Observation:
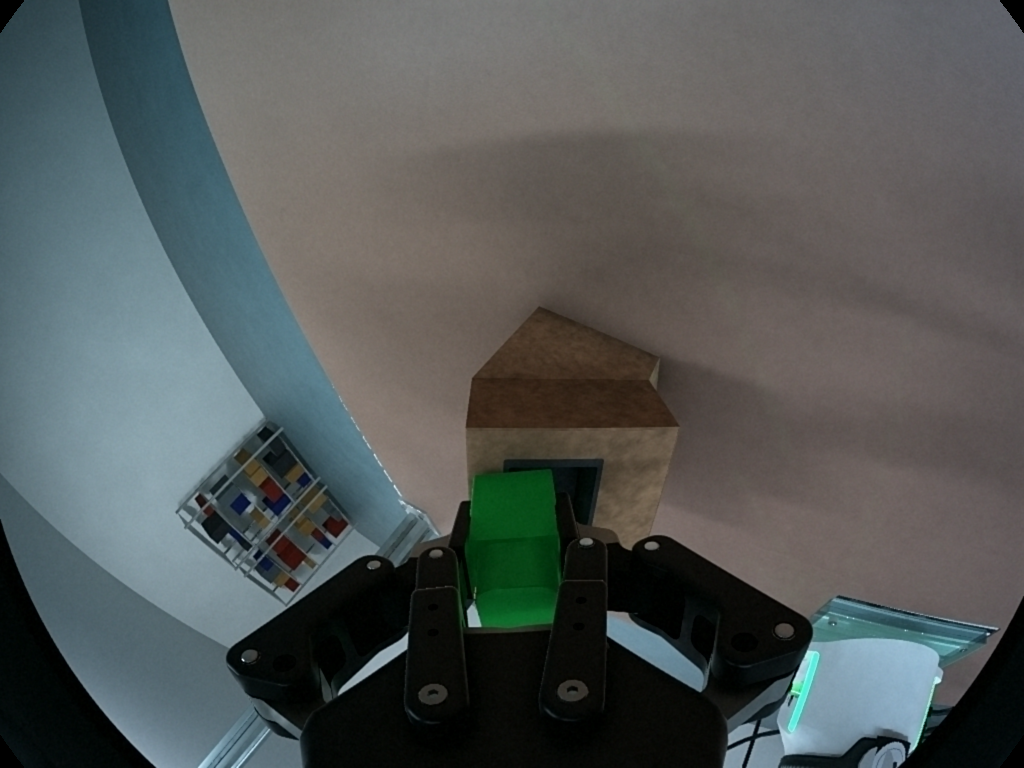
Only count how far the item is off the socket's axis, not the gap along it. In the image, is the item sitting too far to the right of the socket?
No
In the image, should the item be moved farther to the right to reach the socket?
Yes
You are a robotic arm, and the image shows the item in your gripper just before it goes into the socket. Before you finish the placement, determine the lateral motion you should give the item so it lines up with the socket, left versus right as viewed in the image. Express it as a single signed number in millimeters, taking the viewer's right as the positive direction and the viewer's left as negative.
+13 mm
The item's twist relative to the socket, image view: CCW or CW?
CCW
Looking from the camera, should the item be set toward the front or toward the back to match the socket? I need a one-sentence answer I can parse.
It should be set toward the back.
